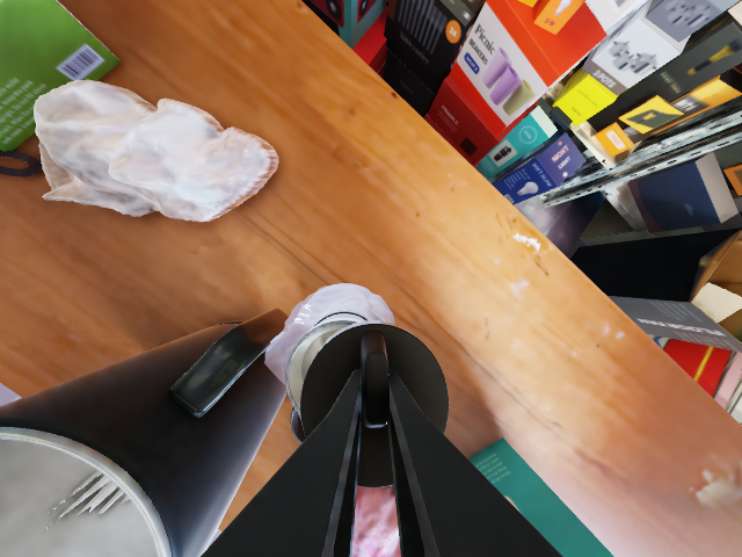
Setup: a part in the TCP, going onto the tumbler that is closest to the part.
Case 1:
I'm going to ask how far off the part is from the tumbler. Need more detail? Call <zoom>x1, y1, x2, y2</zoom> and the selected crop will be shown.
<zoom>210, 270, 470, 530</zoom>
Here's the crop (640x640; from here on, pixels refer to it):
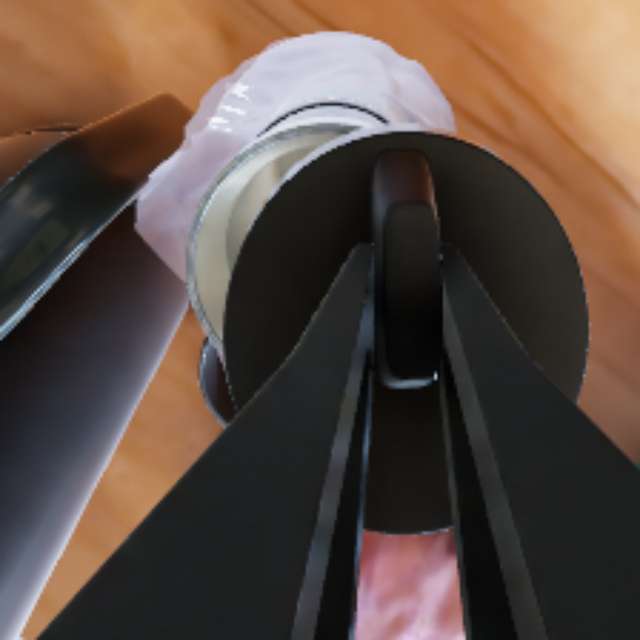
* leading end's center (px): (403, 294)
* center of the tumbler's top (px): (326, 260)
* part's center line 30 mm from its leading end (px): (415, 341)
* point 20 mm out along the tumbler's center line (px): (323, 301)
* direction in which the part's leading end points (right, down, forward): [-0.06, 0.23, 0.97]
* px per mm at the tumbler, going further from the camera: 3.9
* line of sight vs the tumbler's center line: 24.6°
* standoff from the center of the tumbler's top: 19.7 mm
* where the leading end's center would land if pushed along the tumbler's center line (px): (394, 255)
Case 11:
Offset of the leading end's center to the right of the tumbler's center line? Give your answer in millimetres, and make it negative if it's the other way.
17.5
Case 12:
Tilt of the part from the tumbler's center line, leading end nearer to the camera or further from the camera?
further
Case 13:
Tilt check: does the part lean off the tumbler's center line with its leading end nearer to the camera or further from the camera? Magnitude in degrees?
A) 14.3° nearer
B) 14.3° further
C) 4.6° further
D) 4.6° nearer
B
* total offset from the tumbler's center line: 17.5 mm
